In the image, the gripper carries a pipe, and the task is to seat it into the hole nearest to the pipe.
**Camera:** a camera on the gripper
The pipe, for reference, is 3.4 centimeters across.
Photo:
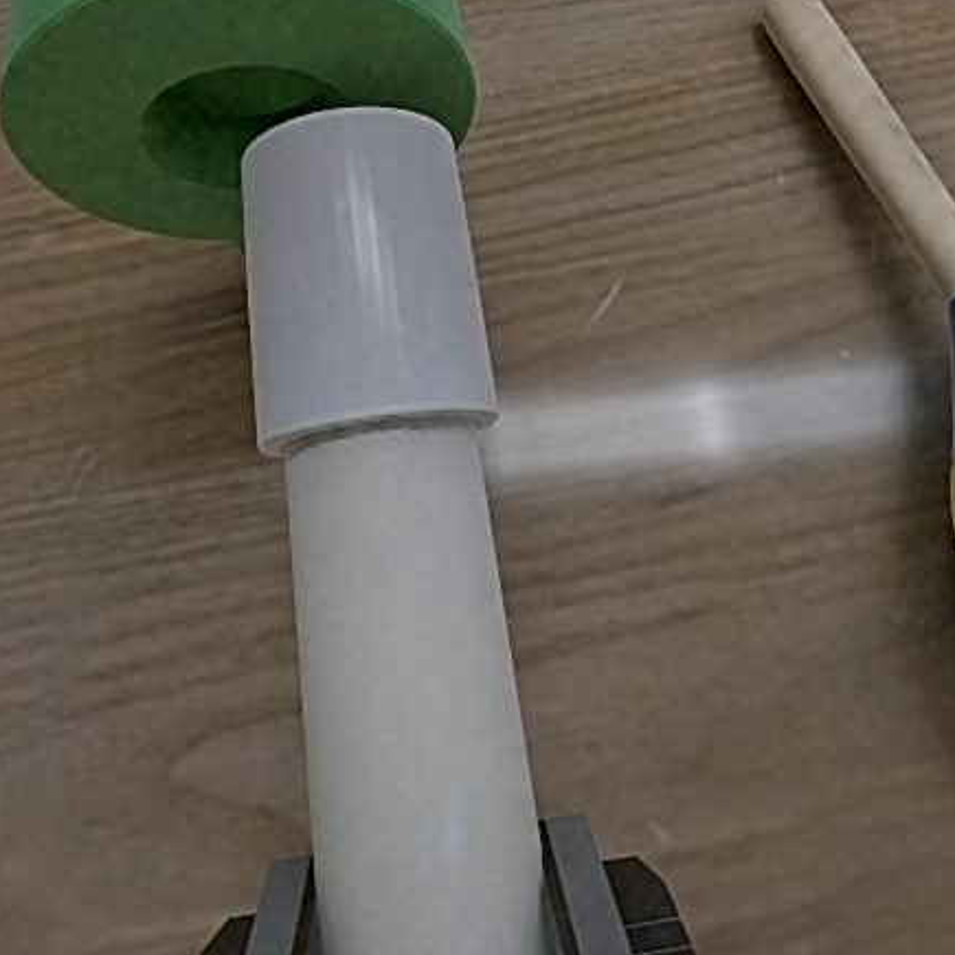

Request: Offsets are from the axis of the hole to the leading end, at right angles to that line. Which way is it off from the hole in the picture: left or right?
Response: Right

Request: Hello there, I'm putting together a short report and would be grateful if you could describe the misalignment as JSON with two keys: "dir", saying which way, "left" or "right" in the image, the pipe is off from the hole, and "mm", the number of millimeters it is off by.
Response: {"dir": "right", "mm": 15}

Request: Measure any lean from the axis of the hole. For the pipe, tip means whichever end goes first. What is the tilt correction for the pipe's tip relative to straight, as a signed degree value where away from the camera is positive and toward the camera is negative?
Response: +7°

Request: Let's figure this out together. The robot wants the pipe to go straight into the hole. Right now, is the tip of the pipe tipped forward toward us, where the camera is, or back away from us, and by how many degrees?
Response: Forward toward us, 7 degrees.
